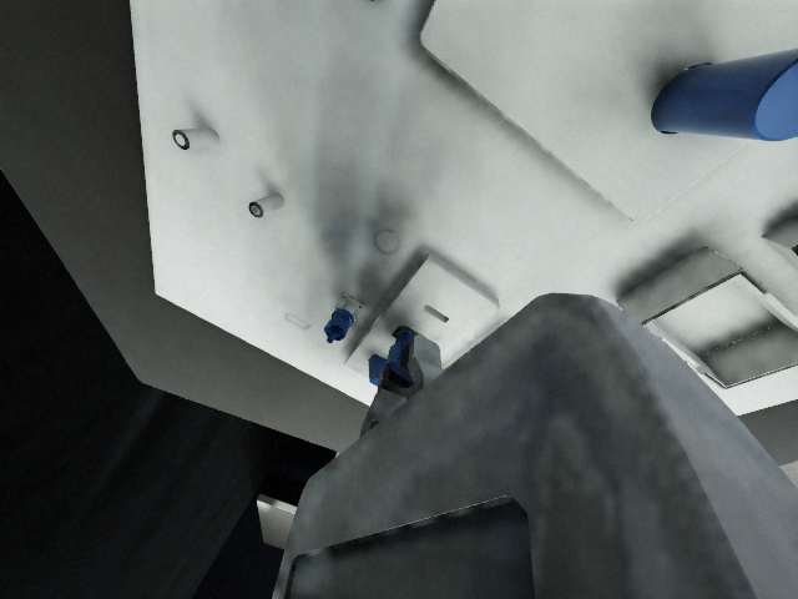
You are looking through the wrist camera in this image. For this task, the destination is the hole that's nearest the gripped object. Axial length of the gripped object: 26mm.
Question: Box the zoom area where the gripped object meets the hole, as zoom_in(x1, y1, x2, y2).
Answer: zoom_in(340, 270, 470, 400)
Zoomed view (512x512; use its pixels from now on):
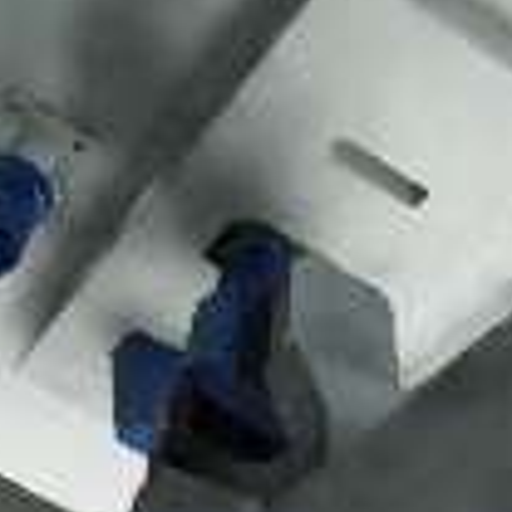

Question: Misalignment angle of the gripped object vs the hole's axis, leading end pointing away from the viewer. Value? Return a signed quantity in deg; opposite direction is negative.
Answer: 1
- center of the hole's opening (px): [277, 266]
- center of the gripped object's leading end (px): [275, 275]
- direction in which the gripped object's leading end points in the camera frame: [0.14, -0.58, 0.80]
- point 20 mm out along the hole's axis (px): [256, 356]
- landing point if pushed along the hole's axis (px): [277, 266]
